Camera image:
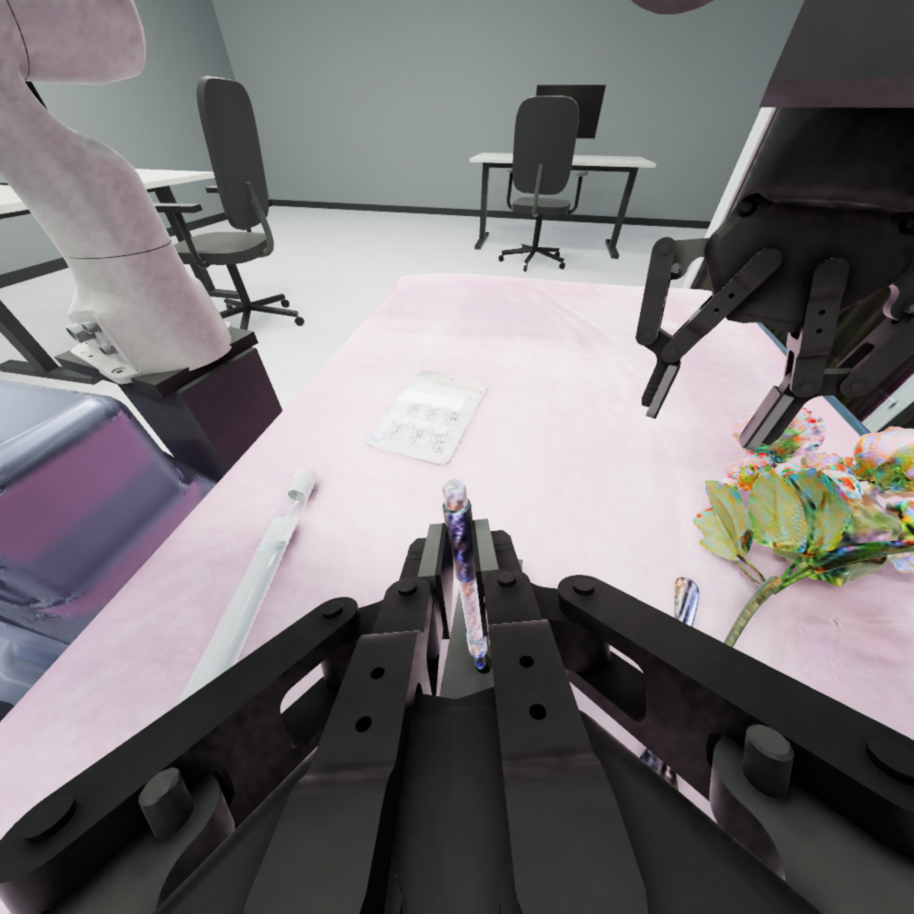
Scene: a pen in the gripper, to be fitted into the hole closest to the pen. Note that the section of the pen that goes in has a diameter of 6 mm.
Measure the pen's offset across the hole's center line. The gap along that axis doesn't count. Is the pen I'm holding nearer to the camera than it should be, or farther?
It's nearer than it should be.
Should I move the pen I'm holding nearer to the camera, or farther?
I should move it farther.
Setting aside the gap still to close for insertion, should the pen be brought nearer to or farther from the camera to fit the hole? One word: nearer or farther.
farther
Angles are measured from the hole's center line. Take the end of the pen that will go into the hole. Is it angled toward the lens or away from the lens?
Toward the lens
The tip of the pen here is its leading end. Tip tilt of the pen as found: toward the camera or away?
As found, the tip is tilted 6° toward the camera.
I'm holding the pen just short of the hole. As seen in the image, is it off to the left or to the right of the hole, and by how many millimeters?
To the left, 1.6 mm
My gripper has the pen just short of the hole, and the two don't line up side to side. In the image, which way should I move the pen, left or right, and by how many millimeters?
Right, 1.6 mm
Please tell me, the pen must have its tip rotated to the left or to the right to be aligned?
To the left.
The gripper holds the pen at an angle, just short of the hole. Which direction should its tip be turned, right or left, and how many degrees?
Left, 8 degrees
